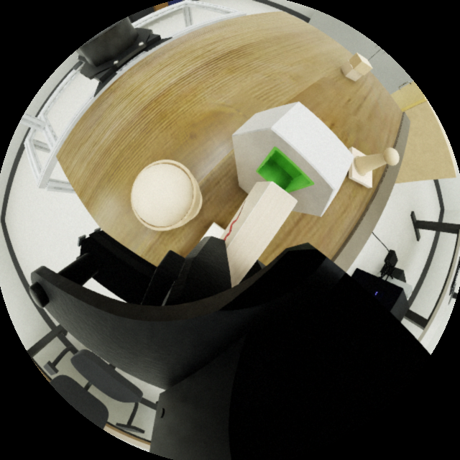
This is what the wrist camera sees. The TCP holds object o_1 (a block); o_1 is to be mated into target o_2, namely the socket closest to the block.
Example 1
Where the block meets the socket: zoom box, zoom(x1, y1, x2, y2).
zoom(170, 130, 340, 300)
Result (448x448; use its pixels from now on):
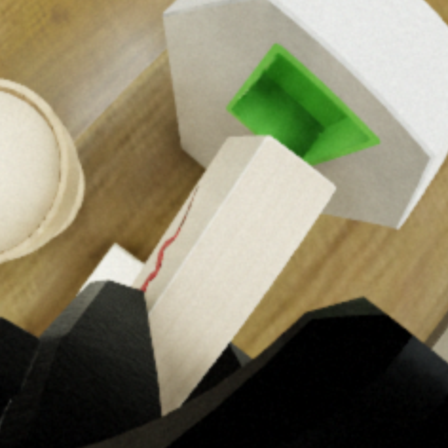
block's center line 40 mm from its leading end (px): (163, 323)
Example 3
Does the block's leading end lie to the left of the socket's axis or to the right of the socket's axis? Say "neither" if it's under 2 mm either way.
right
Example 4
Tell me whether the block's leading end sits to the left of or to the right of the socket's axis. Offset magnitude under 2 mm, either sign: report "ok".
right
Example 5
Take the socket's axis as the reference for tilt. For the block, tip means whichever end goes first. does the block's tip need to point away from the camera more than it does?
yes
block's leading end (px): (276, 156)
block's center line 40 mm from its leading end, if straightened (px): (141, 317)
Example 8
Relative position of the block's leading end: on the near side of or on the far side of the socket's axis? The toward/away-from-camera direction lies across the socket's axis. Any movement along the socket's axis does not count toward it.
far side
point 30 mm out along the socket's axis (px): (186, 243)
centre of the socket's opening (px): (289, 120)
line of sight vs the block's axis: 81.5 degrees
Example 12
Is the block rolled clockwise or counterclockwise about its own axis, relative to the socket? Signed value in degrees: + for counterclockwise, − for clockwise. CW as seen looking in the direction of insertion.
-6.8
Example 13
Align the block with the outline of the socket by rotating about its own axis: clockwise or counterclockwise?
counterclockwise
